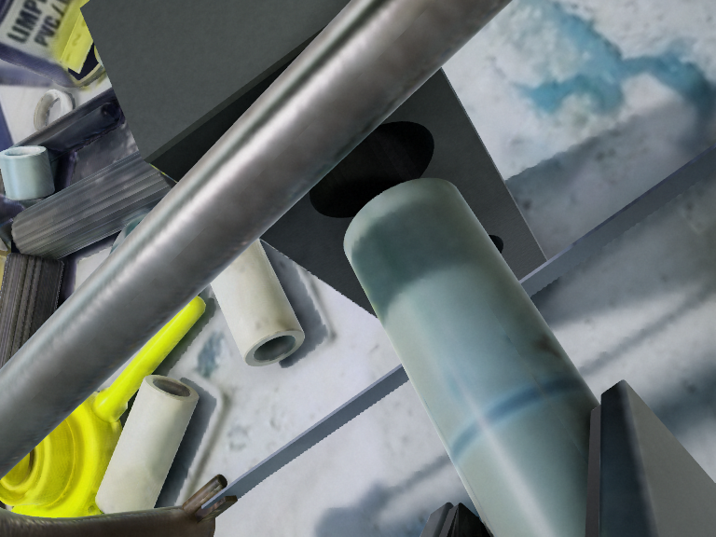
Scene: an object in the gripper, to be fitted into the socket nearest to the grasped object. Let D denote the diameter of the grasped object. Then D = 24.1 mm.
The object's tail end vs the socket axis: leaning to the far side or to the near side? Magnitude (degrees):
near side, 6 degrees
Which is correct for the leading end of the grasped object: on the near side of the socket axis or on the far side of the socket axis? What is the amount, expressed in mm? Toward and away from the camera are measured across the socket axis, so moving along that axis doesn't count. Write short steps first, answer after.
Leading end at (402,223), socket at (372,172)
Gap along the axis ≈ 10.0 mm
Pushed straight in, it lands at (379,184)
Its miss has a component of 13.6 px to the far side
Scale that way ≈ 2.8 px/mm
Offset = 13.6 / 2.8 = 4.9 mm
So: far side, 4.9 mm
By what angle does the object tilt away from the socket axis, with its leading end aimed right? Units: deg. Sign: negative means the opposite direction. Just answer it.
0
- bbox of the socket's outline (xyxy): [309, 121, 434, 217]
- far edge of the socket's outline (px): (390,202)
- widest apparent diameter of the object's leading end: 129 px
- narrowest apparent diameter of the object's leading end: 73 px
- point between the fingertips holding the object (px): (573,514)
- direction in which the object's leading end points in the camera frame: [-0.38, -0.74, 0.55]
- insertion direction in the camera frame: [-0.43, -0.78, 0.45]
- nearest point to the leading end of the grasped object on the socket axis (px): (396,212)
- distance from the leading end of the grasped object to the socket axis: 4.9 mm
